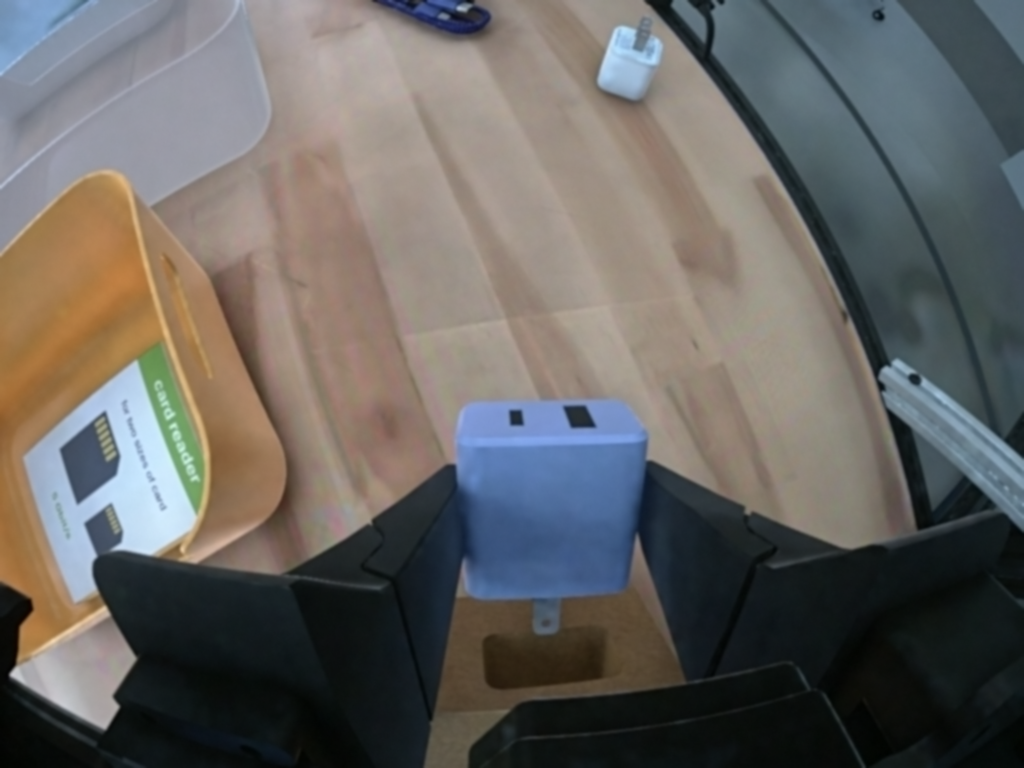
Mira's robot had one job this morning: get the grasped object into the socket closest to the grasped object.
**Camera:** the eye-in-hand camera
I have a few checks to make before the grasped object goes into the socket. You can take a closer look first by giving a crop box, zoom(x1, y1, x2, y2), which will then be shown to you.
zoom(300, 250, 780, 730)
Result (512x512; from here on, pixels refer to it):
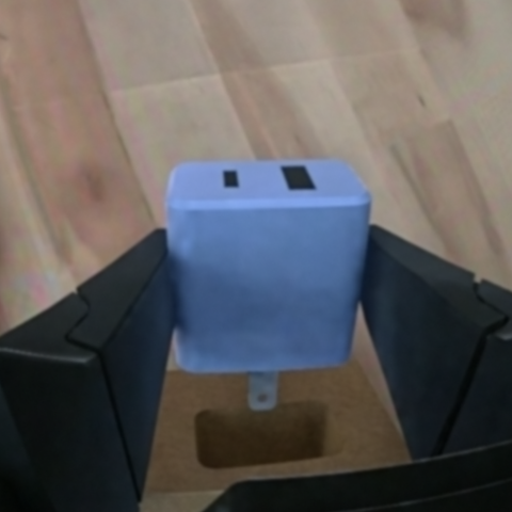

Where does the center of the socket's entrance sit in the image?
(267, 432)

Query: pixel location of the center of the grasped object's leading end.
(259, 389)

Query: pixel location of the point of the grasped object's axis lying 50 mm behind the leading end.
(266, 207)

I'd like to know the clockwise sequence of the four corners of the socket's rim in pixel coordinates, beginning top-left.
(192, 410), (325, 398), (349, 453), (197, 470)

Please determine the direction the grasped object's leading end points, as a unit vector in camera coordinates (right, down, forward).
[0.01, 0.95, 0.30]

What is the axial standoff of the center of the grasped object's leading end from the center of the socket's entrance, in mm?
21 mm

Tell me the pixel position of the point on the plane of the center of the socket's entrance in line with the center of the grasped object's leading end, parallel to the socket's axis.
(257, 446)

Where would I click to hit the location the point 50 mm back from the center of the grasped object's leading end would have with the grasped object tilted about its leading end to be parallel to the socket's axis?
(266, 199)

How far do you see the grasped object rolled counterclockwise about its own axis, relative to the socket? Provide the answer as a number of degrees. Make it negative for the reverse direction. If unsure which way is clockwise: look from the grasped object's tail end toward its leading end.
-4

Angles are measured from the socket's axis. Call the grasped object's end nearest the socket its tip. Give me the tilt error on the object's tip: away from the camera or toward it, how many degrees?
Away from the camera, 6°

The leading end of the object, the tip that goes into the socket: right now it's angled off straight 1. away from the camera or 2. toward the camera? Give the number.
1

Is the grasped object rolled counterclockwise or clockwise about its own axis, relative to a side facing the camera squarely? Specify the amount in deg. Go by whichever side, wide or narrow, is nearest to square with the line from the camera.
counterclockwise, 6 degrees

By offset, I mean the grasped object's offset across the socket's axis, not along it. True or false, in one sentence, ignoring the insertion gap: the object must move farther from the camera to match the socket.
True, it must move farther from the camera.

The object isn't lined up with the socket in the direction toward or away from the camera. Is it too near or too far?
Too near
